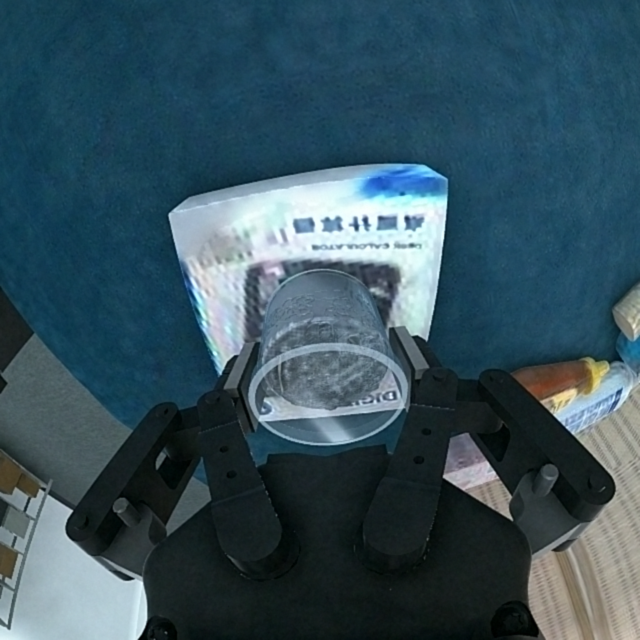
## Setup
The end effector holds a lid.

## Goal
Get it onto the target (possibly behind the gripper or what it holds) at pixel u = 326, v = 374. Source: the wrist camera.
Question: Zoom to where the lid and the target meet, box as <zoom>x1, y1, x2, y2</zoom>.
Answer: <zoom>230, 250, 460, 480</zoom>
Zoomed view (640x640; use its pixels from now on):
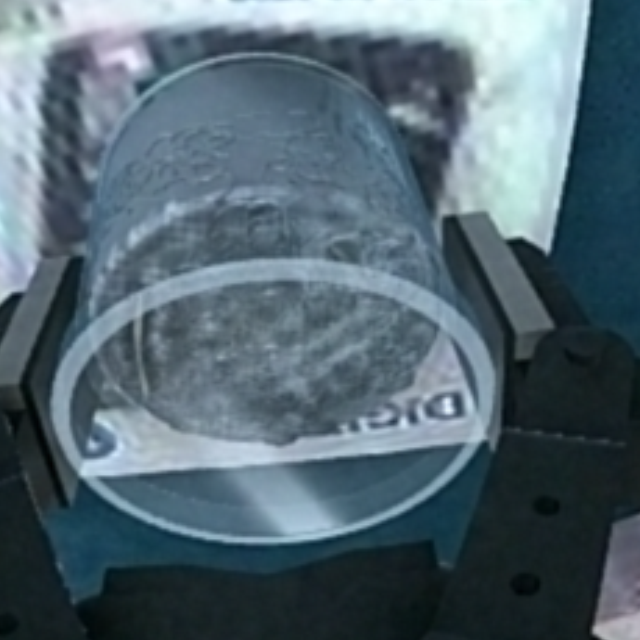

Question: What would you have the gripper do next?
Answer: Shift the lid 2.4 mm away from the camera. Then slide it straight on.

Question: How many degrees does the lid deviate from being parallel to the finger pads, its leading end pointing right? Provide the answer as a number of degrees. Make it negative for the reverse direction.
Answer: 0
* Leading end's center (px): (273, 391)
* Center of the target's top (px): (268, 346)
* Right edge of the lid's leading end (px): (483, 372)
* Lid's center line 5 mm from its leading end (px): (274, 419)

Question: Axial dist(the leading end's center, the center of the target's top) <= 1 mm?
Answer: No
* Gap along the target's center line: 11.4 mm
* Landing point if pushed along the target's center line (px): (267, 334)
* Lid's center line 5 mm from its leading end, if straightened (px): (275, 419)
